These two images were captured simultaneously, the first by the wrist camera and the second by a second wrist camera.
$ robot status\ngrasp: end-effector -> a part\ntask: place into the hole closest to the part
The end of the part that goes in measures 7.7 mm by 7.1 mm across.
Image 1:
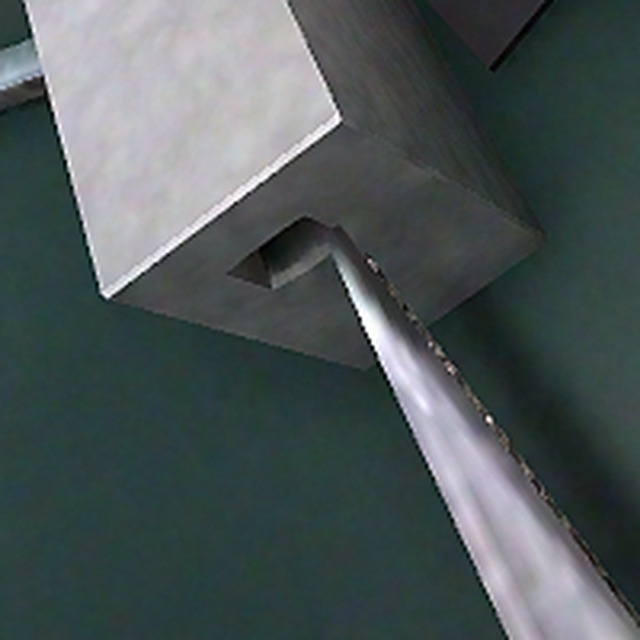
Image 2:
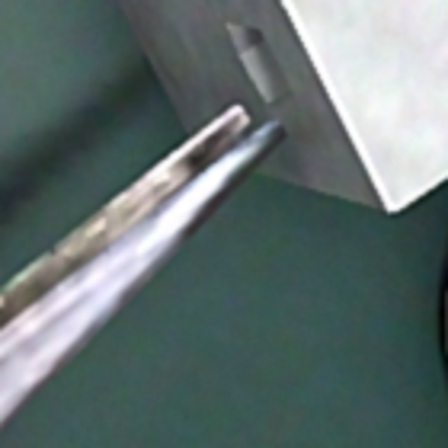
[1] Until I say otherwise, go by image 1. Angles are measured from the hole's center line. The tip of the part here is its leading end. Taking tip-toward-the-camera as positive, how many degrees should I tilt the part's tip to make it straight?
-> 6 degrees
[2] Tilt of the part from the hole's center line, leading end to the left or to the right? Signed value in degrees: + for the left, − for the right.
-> 6
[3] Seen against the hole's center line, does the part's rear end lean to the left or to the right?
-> right
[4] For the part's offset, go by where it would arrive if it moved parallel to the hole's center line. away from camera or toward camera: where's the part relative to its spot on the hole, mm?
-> toward camera, 0.7 mm
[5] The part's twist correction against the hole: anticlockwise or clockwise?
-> The twist correction is anticlockwise.
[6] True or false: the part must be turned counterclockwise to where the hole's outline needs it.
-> True
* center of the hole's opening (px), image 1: (290, 254)
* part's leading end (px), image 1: (348, 246)
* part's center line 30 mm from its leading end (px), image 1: (548, 582)
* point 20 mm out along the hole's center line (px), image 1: (380, 482)
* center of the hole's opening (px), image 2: (262, 66)
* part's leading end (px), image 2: (261, 120)
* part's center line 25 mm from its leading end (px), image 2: (57, 302)
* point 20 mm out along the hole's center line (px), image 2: (78, 185)
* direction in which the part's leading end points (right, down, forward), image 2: [0.74, -0.63, 0.24]
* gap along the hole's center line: 1.9 mm
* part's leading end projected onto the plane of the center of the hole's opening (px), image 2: (278, 109)
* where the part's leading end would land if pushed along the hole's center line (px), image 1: (340, 228)
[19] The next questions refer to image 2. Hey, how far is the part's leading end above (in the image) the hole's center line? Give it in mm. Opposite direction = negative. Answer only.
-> -3.9
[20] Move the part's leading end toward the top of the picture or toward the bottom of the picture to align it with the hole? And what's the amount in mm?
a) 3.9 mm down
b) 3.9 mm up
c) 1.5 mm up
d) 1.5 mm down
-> b
